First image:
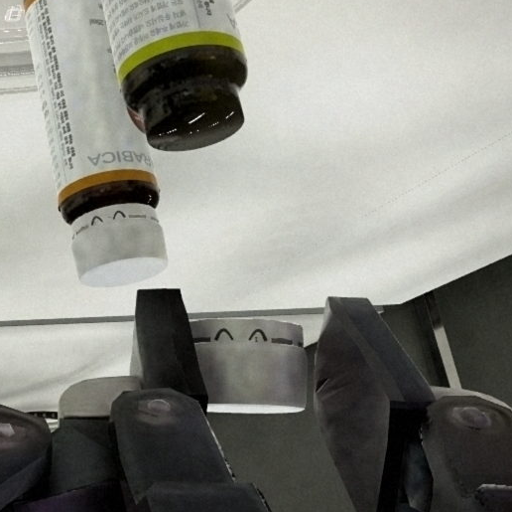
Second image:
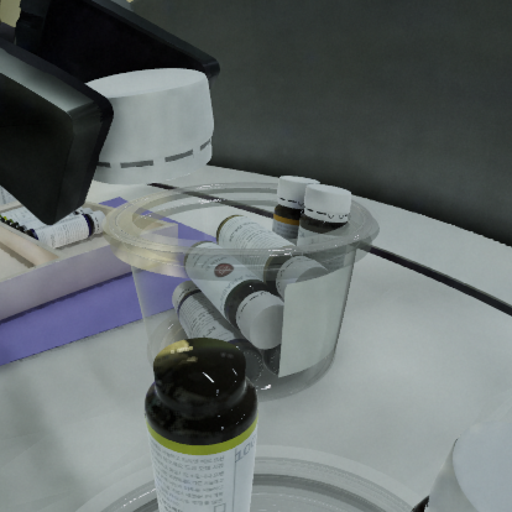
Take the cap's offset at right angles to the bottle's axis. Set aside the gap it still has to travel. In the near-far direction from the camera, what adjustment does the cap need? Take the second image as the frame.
Move it nearer the camera.

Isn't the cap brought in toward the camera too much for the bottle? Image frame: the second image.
No

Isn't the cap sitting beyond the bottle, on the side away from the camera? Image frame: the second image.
Yes

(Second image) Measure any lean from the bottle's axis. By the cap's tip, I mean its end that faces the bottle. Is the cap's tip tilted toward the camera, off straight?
No.

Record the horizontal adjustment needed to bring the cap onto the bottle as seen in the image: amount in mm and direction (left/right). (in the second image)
5.7 mm right

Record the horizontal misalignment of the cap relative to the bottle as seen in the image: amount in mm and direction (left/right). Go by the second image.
5.7 mm left

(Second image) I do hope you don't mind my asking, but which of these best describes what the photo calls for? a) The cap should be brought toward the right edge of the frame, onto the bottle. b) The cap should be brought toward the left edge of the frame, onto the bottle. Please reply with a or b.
a
